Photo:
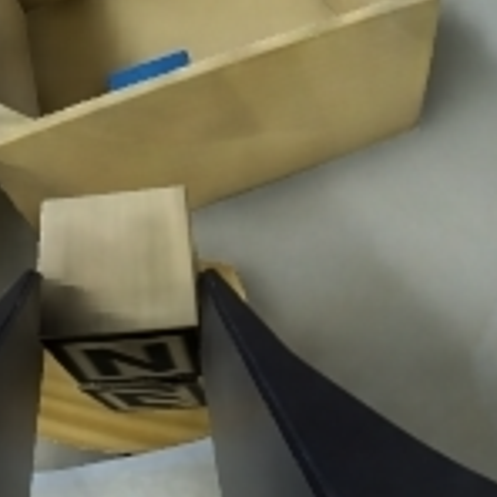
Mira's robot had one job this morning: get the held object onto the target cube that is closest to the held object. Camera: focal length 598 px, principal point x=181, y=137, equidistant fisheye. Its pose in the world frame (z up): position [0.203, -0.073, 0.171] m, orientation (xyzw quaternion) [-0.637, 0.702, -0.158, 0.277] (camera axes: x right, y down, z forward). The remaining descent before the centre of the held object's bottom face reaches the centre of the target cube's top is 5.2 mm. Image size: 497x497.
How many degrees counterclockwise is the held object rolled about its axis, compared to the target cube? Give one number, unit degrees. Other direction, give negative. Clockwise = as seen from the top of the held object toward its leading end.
3
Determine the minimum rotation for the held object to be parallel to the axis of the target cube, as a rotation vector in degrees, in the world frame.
[-5, -3, 0]
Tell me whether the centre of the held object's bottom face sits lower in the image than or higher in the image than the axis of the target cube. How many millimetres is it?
0 mm
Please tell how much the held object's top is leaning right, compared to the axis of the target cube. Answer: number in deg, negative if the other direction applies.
5
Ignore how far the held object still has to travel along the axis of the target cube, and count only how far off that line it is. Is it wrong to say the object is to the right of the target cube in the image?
No
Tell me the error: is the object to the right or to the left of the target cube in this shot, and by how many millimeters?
To the right, 3 millimeters
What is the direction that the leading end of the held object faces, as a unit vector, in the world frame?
[-0.06, 0.10, -0.99]
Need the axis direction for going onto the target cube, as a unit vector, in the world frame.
[0.00, 0.00, -1.00]
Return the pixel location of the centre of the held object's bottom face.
x=140, y=320
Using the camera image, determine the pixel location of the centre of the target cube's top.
x=134, y=327
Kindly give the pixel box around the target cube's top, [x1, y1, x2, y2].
[74, 265, 199, 389]
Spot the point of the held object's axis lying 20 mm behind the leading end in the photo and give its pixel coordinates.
x=125, y=283
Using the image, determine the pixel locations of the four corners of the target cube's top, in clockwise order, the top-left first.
x=78, y=276, x=193, y=265, x=199, y=382, x=74, y=389
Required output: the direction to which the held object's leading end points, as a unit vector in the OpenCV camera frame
[0.09, 0.63, 0.77]
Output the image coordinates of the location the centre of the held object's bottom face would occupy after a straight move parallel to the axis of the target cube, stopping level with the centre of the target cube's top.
x=146, y=327
